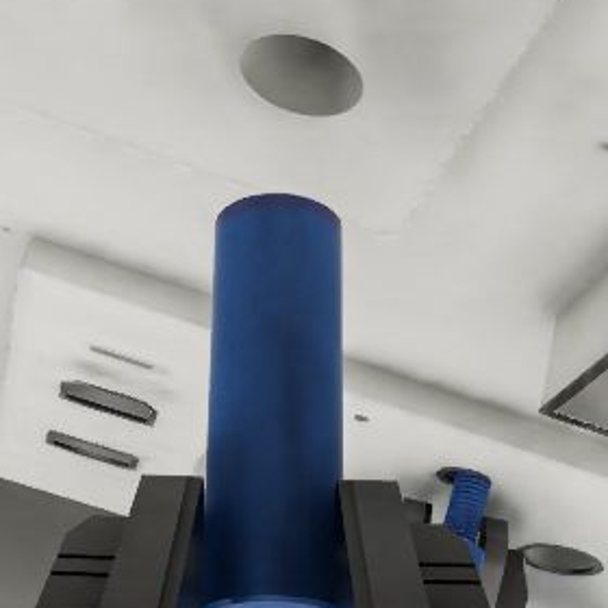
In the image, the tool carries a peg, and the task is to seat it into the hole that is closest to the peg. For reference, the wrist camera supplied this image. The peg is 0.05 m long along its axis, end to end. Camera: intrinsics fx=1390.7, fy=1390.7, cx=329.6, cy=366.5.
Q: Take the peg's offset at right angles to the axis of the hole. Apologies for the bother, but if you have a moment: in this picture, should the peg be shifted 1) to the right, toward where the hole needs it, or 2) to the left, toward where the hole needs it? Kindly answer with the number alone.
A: 2
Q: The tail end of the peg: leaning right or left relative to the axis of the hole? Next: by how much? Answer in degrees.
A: 13° right
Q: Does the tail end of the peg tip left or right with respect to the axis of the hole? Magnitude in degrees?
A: 13° right
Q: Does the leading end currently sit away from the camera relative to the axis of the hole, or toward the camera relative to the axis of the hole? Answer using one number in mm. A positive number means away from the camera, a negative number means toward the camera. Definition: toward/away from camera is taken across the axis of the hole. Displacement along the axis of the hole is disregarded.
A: -0.6
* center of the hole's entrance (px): [301, 77]
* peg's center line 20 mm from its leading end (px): [275, 369]
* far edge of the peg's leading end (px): [269, 253]
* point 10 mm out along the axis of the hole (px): [283, 139]
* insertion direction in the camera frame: [0.22, -0.88, 0.42]
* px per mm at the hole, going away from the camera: 4.5
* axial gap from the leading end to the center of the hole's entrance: 22.6 mm
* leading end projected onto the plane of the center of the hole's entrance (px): [319, 80]
